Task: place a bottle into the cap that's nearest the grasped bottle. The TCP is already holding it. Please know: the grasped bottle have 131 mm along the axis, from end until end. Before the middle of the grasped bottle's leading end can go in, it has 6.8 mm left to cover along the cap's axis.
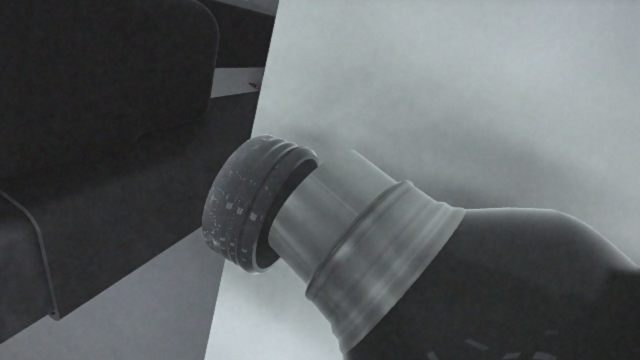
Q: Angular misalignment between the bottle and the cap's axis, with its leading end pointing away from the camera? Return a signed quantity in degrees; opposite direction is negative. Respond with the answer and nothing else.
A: 5
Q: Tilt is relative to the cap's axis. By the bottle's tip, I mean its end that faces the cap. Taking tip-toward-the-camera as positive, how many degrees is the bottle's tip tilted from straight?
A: -5 degrees
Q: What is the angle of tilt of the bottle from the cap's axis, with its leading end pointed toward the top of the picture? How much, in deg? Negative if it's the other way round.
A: 17
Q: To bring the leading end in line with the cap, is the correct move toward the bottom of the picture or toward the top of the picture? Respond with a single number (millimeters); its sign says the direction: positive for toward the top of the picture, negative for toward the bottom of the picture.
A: -6
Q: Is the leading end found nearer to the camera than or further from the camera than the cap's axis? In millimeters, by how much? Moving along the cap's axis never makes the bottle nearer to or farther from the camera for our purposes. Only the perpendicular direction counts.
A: Nearer, 5 mm
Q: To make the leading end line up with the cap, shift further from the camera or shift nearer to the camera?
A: Further
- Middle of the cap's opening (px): (290, 213)
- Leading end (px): (317, 201)
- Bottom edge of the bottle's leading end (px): (276, 248)
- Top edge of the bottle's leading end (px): (358, 154)
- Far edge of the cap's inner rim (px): (304, 217)
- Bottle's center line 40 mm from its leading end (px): (445, 317)
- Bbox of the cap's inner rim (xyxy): [255, 158, 318, 268]
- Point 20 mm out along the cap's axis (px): (354, 243)
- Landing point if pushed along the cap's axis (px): (295, 191)
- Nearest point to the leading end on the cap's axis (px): (311, 223)
